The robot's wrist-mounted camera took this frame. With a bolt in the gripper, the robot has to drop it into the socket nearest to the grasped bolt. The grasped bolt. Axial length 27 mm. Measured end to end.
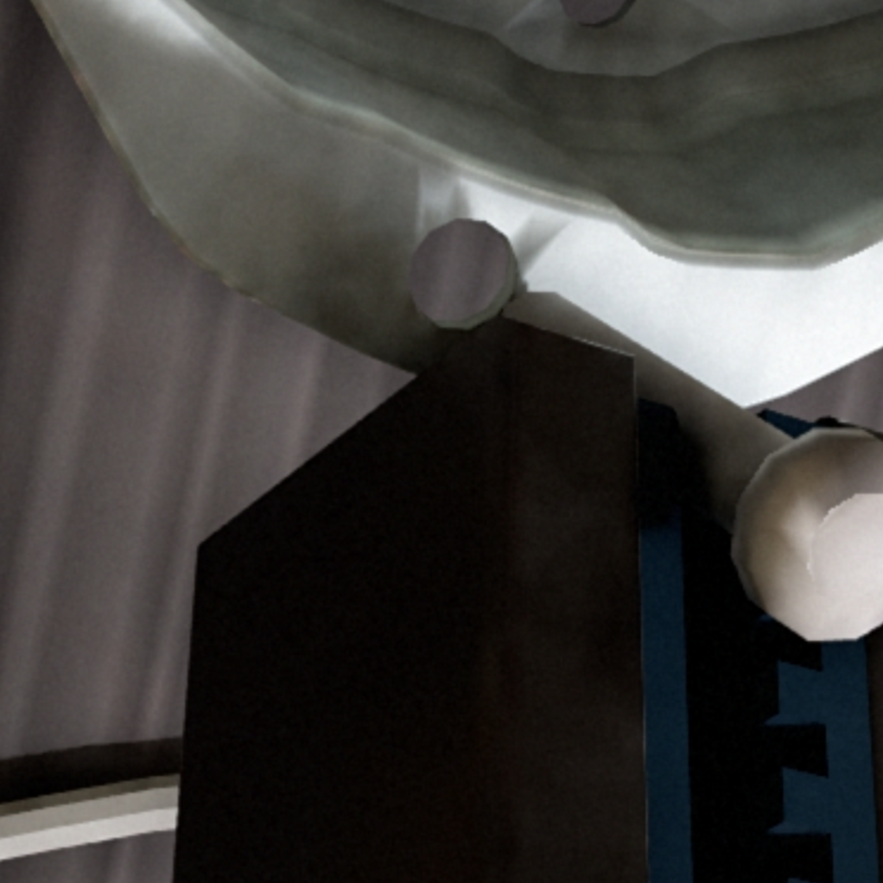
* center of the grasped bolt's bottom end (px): (530, 335)
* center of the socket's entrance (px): (462, 274)
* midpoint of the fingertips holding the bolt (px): (564, 522)
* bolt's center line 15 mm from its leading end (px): (696, 443)
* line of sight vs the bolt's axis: 29°
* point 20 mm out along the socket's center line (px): (633, 420)
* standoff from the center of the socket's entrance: 2 mm
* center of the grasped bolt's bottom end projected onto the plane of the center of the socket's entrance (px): (517, 324)

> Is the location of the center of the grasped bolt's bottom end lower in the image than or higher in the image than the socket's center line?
lower

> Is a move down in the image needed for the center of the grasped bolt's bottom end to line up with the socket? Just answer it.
no

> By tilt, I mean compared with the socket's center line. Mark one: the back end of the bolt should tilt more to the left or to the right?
left

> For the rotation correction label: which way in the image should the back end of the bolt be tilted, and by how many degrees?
Left, 5°

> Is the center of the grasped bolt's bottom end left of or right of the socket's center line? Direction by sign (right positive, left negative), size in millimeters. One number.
2

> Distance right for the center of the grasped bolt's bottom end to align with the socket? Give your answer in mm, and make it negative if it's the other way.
-2
